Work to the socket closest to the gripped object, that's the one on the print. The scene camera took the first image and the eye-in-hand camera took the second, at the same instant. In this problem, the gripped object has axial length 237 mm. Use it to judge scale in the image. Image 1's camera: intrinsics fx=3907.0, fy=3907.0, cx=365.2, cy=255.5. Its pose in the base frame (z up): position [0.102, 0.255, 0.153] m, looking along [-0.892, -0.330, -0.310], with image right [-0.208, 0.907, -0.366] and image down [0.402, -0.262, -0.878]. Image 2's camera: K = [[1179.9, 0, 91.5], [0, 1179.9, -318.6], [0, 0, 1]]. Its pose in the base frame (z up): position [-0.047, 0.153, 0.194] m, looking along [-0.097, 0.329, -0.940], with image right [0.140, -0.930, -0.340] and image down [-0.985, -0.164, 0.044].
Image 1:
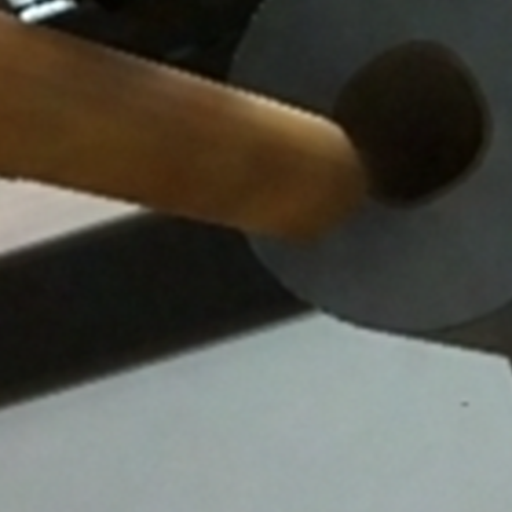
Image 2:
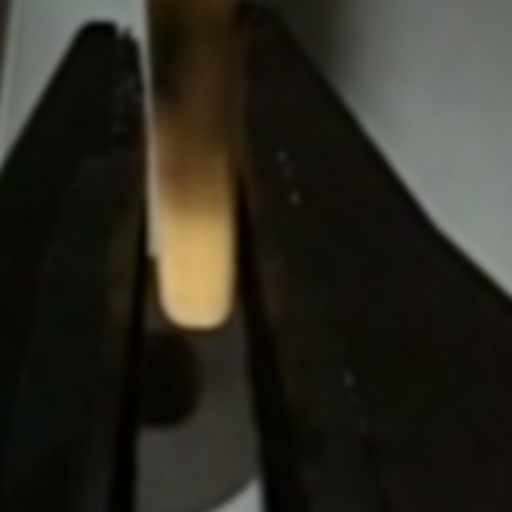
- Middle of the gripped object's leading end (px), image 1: (317, 182)
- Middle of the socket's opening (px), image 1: (411, 124)
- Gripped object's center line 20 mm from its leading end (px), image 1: (194, 148)
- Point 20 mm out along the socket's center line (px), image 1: (303, 86)
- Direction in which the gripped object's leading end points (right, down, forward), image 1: [0.34, 0.08, 0.94]
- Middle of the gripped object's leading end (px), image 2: (197, 295)
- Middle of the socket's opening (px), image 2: (153, 378)
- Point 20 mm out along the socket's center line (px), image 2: (145, 266)
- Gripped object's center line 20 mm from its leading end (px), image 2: (194, 172)
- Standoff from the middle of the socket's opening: 10.6 mm
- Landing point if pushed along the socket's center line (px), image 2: (199, 352)
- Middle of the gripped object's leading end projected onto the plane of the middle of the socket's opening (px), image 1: (373, 198)

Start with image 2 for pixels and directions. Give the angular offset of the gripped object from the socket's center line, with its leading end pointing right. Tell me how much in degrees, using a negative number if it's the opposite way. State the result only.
0

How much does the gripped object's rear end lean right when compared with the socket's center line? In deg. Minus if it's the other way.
0

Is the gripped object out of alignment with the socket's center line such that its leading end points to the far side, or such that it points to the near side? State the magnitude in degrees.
0°

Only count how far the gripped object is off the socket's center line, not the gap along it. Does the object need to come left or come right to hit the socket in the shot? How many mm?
Left, 4.9 mm

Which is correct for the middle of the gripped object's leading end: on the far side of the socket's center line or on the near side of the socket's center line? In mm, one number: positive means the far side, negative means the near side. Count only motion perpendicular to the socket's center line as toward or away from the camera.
2.4

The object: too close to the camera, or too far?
Too far
